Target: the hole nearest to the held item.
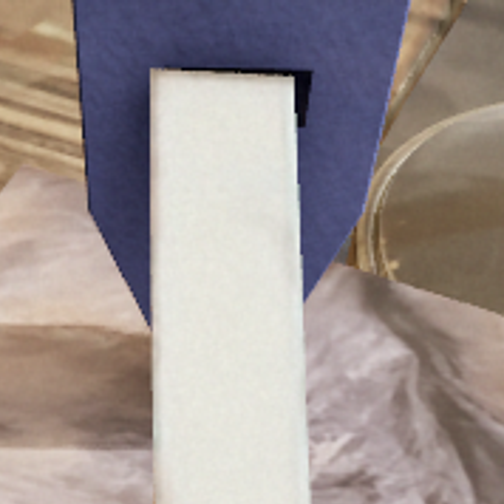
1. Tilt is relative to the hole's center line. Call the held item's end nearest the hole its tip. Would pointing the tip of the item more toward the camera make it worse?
Yes

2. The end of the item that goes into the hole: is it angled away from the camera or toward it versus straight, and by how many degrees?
Toward the camera, 9°

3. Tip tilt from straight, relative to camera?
9° toward the camera.

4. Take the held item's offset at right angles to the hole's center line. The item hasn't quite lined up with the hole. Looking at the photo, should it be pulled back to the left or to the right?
It should be pulled back to the right.

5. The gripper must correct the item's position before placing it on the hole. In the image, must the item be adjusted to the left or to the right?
To the right

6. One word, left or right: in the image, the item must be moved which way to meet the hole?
right

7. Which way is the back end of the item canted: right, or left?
It's canted left.

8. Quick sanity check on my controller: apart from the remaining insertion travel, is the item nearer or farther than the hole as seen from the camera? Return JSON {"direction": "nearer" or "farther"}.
{"direction": "nearer"}

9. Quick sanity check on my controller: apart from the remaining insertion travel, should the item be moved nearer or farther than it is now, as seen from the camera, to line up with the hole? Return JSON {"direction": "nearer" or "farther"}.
{"direction": "farther"}

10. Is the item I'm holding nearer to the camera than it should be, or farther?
It's nearer than it should be.
